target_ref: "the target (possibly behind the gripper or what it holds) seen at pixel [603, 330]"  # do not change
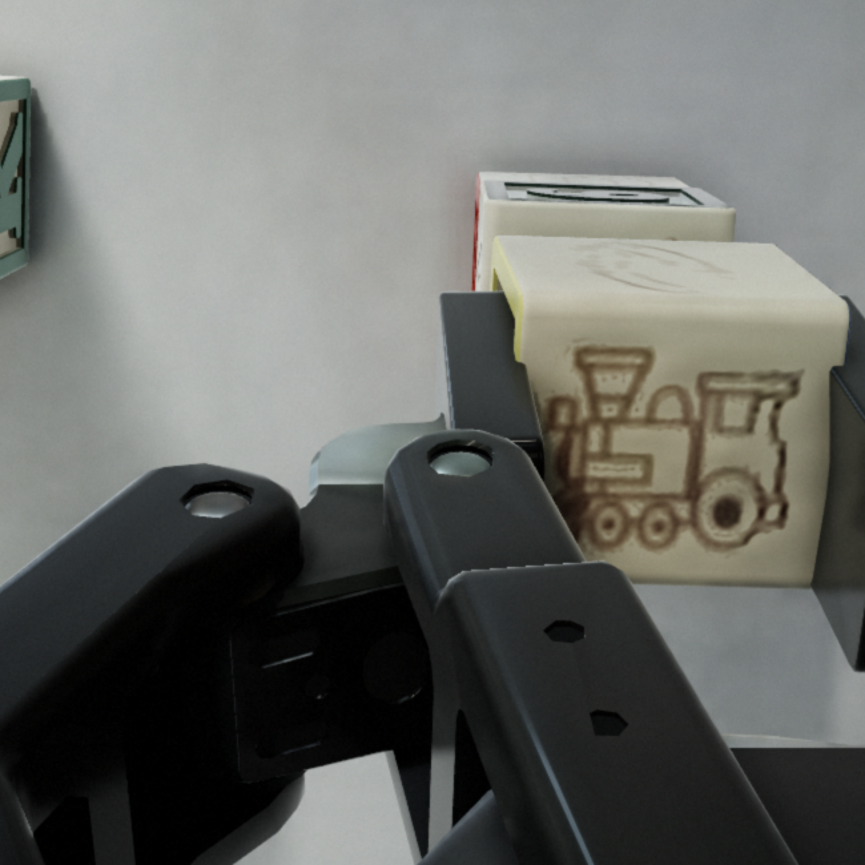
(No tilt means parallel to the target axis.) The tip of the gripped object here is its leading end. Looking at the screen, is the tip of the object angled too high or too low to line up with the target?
Too high
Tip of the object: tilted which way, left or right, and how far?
4° to the left
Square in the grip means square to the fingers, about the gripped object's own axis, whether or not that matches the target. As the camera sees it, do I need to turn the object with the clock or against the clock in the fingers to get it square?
against
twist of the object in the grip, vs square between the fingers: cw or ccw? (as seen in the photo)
cw
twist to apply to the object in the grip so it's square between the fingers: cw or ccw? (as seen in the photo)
ccw
